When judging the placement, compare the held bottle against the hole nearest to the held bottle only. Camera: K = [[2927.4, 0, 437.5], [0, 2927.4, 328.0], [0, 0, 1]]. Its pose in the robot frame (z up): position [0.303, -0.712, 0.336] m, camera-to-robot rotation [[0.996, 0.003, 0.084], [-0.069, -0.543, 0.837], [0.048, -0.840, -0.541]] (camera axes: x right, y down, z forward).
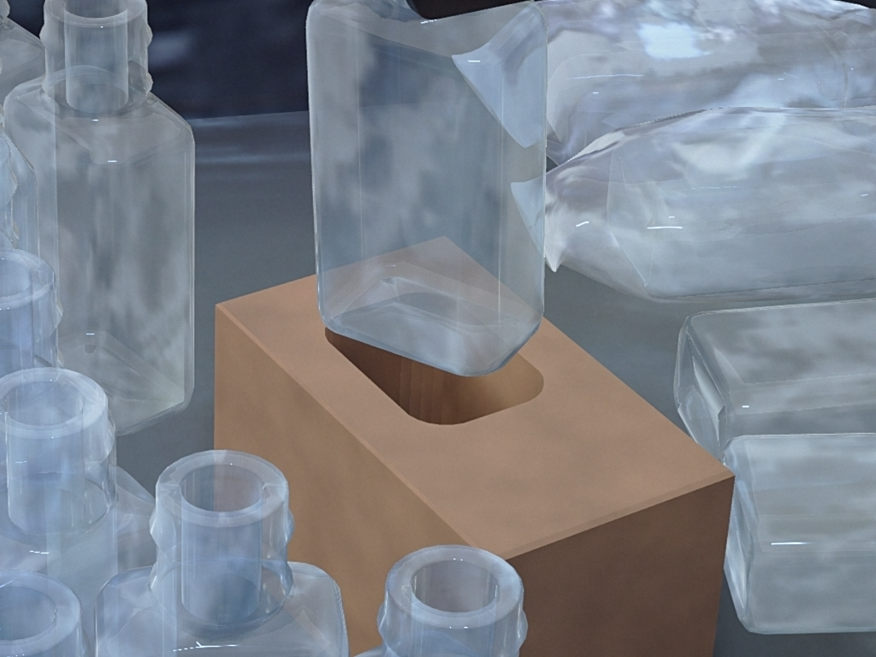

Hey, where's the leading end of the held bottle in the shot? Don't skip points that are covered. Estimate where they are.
[430, 324]
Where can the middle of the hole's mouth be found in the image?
[433, 356]
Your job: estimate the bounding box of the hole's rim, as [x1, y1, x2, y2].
[324, 292, 544, 424]
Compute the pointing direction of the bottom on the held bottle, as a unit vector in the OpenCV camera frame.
[0.01, 0.81, 0.59]
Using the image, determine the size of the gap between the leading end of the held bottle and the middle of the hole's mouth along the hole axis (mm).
5.2 mm
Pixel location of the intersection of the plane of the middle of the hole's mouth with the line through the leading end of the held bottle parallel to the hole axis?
[429, 351]
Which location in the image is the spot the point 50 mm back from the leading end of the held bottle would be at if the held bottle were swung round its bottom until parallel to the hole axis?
[445, 53]
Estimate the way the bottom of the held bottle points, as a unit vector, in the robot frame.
[0.06, 0.06, -1.00]
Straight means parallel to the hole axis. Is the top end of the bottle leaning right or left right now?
Left
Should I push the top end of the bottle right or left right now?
Right
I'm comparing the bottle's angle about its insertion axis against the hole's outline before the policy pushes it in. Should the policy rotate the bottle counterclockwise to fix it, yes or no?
No.
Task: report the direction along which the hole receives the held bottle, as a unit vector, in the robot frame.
[0.00, 0.00, -1.00]
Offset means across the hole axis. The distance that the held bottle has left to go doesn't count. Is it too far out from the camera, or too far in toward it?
Too far out from the camera, 1.4 mm.
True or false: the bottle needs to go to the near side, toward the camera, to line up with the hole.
True
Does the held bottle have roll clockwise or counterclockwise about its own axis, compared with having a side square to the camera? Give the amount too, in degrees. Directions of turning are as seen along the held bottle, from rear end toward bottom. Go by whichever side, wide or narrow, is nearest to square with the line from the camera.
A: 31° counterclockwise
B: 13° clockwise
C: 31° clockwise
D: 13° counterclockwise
C
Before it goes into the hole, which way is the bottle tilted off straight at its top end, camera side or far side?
Camera side
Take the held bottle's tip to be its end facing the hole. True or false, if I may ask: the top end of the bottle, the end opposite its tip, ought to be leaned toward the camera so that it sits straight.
False
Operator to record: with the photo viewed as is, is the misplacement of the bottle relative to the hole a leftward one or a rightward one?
Leftward
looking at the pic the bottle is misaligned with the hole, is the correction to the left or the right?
to the right
